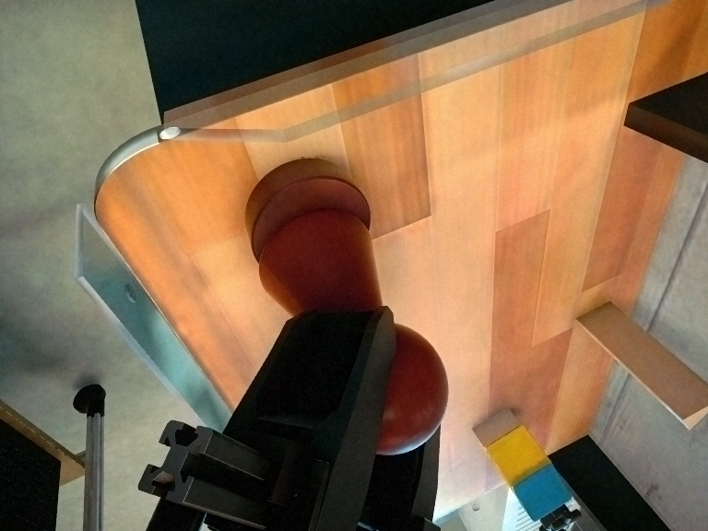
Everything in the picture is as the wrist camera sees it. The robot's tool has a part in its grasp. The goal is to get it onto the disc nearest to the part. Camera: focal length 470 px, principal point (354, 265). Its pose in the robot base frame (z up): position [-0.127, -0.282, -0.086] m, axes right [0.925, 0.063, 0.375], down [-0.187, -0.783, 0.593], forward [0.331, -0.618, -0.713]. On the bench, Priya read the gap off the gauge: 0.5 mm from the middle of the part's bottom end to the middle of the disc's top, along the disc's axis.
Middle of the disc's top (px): (314, 234)
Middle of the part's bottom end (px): (316, 259)
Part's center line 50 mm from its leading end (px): (377, 372)
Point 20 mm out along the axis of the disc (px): (336, 272)
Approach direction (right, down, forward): [-0.37, -0.59, 0.71]
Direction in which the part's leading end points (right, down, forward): [-0.37, -0.59, 0.72]
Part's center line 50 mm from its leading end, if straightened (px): (378, 373)
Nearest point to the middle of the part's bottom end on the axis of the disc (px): (315, 235)
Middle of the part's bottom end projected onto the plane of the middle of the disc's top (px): (316, 258)

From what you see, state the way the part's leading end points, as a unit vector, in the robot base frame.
[0.01, -0.01, -1.00]

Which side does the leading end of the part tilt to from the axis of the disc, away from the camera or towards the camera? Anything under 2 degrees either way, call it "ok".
ok

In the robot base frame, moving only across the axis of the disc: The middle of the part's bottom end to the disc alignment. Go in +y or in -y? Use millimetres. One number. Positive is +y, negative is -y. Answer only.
+9.8

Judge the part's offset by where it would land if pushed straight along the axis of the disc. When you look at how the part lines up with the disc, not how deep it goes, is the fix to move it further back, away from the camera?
No

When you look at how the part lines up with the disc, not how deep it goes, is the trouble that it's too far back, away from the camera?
Yes

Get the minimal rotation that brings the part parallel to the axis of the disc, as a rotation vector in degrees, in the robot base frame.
[1, 0, 0]

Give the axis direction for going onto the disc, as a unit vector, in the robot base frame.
[0.00, 0.00, -1.00]
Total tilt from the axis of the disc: 1 degree
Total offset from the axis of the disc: 9.8 mm
